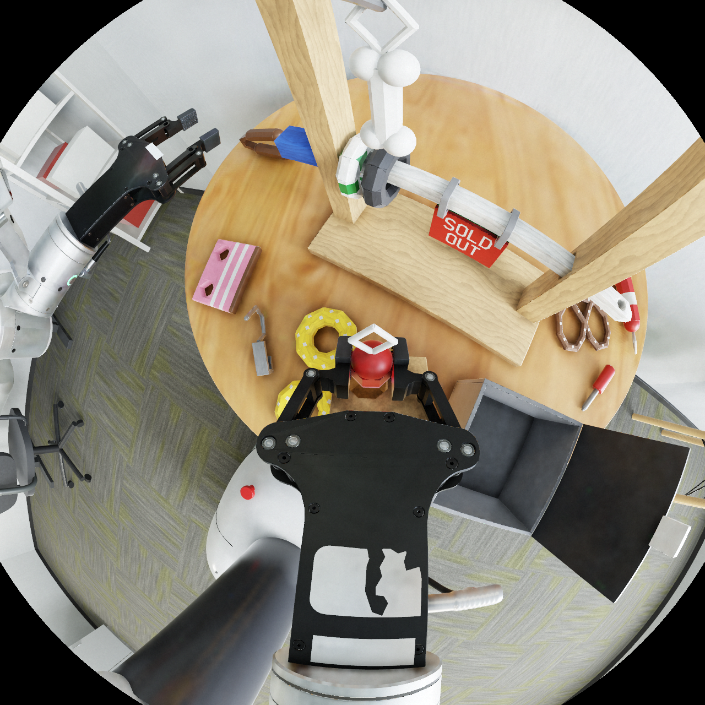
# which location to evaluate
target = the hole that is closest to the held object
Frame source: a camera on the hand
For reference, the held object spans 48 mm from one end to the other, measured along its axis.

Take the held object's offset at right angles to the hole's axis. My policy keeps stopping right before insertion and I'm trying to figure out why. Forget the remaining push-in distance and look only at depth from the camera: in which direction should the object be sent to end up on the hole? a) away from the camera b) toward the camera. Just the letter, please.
b
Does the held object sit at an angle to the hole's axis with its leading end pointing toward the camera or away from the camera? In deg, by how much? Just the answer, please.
Away, 15.8 degrees
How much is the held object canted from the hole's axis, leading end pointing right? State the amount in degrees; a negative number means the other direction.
0.5
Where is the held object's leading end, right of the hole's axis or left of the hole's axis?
Right
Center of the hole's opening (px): (367, 381)
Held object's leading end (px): (371, 369)
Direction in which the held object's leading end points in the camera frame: [0.04, 0.43, 0.90]
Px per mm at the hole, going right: 1.7
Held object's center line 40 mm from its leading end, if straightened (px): (375, 316)
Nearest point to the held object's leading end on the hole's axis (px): (367, 376)
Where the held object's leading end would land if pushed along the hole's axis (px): (370, 375)
